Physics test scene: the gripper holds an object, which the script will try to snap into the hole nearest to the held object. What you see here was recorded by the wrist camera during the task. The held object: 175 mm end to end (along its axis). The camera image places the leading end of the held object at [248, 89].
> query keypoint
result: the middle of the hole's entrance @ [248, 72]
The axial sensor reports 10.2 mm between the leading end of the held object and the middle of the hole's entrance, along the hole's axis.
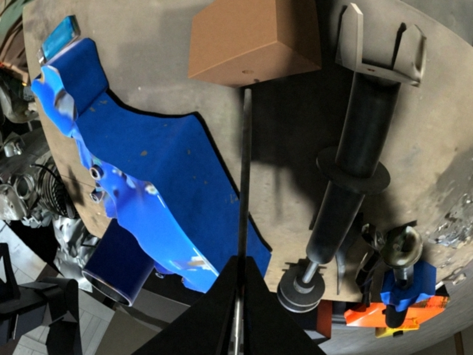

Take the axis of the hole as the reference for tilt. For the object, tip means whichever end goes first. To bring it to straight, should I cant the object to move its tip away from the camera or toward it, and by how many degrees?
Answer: Tip toward the camera, 6°
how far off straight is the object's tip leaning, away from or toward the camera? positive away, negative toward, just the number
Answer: +6°
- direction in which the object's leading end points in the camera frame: [0.04, -1.00, -0.03]
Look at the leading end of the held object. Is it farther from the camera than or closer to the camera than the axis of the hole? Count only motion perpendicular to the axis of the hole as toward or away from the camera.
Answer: closer
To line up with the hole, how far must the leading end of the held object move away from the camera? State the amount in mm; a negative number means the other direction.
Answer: 3
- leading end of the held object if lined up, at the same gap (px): [247, 91]
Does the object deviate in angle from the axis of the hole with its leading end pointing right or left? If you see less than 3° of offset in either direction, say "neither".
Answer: neither
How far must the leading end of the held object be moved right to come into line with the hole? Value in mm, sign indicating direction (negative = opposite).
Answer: 0
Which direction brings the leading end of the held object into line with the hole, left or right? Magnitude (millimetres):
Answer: 0 mm
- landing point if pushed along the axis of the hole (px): [248, 70]
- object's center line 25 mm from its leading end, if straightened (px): [247, 141]
